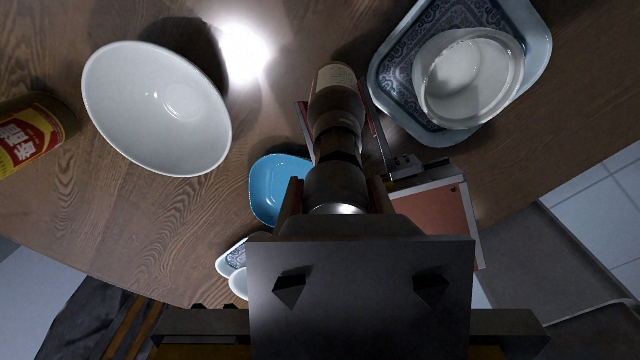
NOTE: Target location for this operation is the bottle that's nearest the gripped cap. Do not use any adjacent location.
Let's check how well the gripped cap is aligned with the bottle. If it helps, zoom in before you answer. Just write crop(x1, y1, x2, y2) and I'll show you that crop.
crop(280, 120, 390, 230)
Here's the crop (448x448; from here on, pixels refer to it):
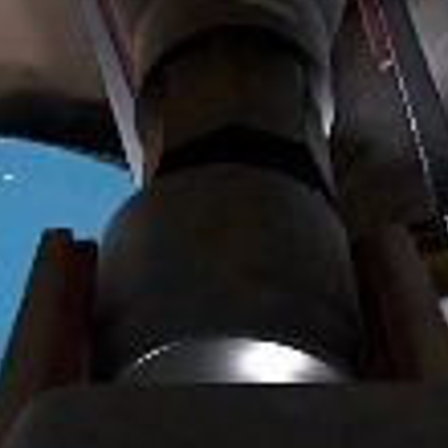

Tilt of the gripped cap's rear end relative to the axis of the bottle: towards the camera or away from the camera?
Away

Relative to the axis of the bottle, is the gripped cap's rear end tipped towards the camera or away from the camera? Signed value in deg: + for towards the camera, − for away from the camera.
-3

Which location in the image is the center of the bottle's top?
(237, 208)

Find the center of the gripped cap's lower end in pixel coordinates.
(222, 266)

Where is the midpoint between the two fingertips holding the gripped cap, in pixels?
(222, 306)

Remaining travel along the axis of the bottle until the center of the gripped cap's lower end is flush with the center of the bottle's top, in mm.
10.0 mm

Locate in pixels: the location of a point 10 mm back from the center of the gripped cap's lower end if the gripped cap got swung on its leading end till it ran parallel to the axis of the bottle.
(223, 319)

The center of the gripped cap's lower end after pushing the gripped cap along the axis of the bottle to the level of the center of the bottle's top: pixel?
(221, 220)
